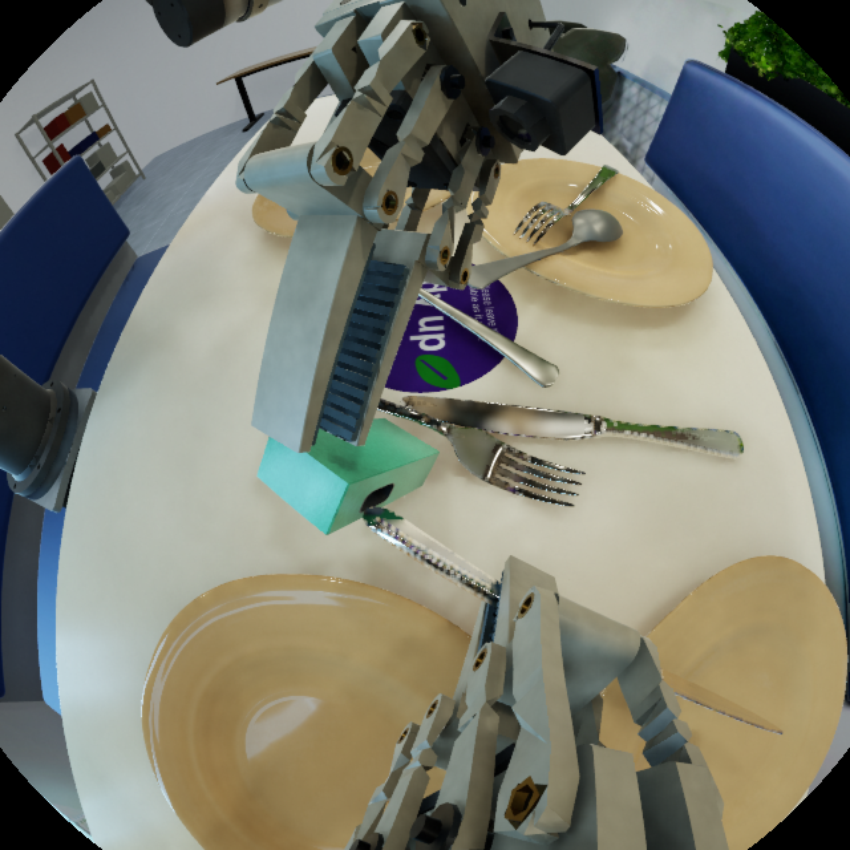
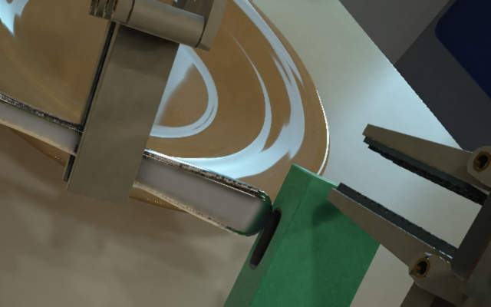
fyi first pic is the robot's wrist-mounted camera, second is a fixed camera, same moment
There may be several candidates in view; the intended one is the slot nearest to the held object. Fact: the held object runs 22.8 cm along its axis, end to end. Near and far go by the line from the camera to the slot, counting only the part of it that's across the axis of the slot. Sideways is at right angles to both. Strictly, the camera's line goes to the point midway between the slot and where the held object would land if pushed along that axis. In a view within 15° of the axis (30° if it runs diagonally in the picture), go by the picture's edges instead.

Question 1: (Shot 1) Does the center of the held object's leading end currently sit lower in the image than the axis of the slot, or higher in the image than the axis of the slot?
lower
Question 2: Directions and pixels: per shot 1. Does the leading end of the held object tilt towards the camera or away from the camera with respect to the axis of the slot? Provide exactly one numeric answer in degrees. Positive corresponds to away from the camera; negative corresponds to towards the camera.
0
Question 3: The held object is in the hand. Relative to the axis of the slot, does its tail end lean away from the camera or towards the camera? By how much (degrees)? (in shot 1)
0 degrees
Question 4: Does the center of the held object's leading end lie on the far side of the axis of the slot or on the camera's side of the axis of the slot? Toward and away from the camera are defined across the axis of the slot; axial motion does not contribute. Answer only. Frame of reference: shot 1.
camera's side
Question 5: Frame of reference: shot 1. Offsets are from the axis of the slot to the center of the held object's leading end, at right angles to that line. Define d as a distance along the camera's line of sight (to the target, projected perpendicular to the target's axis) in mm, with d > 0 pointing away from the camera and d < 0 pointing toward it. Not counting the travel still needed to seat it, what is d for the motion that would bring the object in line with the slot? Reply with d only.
3.4
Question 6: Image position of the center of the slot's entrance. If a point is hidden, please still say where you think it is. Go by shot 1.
[378, 496]
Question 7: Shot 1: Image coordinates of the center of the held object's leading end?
[368, 510]
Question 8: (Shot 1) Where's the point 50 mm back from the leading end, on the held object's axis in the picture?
[481, 585]
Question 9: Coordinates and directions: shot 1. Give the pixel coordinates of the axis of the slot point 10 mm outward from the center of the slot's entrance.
[399, 511]
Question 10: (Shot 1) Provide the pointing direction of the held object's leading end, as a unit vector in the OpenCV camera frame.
[-0.82, -0.49, 0.29]
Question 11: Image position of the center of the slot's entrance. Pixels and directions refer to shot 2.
[265, 238]
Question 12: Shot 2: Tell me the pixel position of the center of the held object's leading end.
[267, 220]
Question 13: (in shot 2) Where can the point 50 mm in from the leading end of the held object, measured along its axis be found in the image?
[145, 168]
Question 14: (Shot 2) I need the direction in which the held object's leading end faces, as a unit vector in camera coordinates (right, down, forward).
[0.86, 0.39, 0.33]
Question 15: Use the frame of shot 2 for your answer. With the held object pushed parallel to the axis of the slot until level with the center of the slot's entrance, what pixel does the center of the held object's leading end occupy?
[269, 221]
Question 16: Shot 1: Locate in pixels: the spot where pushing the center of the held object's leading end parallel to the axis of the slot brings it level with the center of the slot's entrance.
[366, 508]
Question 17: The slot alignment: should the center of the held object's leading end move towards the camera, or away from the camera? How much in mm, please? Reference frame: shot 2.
towards, 3.1 mm
